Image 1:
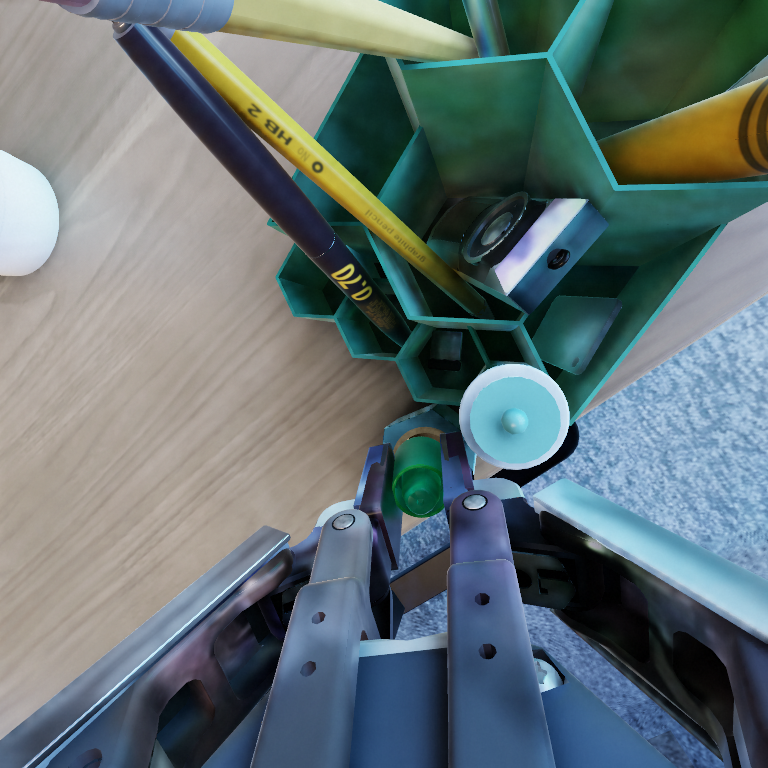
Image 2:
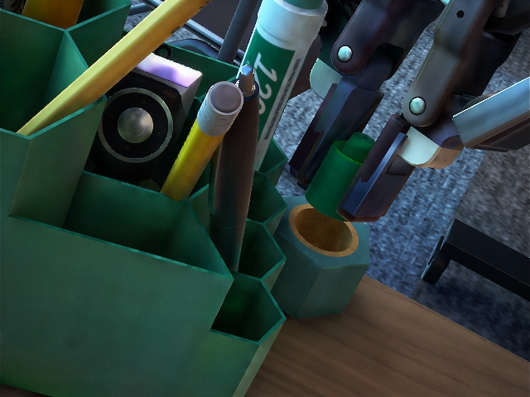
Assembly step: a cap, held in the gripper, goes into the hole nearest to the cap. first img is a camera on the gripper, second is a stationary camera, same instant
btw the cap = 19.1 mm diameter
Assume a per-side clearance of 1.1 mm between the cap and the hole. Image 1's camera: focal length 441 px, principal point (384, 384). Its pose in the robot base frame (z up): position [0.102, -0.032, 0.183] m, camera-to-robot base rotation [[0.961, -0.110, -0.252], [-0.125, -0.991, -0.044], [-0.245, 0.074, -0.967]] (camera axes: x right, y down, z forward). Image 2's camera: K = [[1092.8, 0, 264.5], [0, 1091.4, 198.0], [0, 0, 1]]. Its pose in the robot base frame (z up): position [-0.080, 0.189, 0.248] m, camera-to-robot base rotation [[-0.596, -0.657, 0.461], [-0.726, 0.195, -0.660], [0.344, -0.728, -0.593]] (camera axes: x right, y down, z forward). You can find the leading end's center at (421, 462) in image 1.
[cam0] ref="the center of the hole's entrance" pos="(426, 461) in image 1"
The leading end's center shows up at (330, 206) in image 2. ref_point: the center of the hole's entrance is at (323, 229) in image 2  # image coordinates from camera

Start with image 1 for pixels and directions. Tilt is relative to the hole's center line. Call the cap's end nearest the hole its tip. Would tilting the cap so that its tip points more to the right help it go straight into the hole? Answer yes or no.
yes
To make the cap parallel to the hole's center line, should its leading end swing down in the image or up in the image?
down
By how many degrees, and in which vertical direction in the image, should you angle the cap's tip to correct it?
10° down
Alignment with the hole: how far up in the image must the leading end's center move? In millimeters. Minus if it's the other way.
-2.6
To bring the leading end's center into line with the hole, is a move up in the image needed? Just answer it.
no
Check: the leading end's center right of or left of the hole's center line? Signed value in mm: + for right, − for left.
+0.2
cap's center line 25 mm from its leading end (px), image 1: (420, 499)
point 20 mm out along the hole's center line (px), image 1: (416, 476)
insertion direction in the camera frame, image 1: [0.25, -0.07, 0.97]
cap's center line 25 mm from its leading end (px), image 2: (363, 142)
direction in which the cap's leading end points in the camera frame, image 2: [-0.40, 0.83, 0.39]
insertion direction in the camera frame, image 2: [-0.34, 0.73, 0.59]
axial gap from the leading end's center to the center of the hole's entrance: 11.4 mm
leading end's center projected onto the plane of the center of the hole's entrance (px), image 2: (317, 230)
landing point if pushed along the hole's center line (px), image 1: (426, 454)
